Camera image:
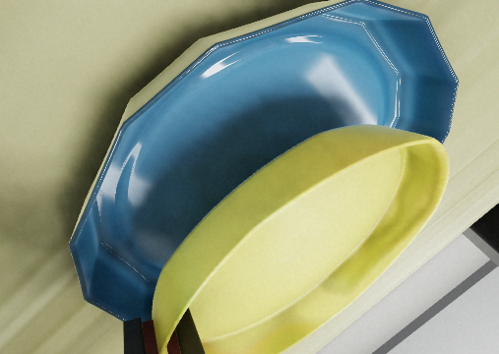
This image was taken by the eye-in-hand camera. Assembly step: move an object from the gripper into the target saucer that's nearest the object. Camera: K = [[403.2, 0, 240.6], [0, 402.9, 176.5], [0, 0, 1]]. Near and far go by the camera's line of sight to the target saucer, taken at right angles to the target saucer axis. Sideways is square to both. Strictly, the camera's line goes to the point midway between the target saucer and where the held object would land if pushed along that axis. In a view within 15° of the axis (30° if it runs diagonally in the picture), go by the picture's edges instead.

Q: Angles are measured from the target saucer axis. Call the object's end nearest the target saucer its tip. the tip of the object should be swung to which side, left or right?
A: right
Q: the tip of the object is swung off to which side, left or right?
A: left
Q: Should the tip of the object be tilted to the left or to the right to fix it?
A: The tip should be tilted to the right.
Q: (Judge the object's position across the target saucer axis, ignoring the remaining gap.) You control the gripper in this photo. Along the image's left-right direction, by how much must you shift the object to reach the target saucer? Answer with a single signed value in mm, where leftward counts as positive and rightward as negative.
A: -7.6 mm
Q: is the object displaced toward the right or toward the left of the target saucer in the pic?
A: toward the left
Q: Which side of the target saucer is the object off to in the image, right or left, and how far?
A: Left, 7.6 mm
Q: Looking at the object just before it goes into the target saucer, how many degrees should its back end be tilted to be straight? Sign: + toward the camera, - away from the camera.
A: +5°
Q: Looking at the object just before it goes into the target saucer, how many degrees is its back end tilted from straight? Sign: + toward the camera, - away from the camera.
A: -5°
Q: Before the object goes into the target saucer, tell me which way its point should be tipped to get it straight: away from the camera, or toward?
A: Away
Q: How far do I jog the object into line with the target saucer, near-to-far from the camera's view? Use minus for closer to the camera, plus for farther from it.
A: -5.8 mm
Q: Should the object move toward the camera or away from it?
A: toward
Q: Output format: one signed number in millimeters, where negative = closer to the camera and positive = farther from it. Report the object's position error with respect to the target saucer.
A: 5.8
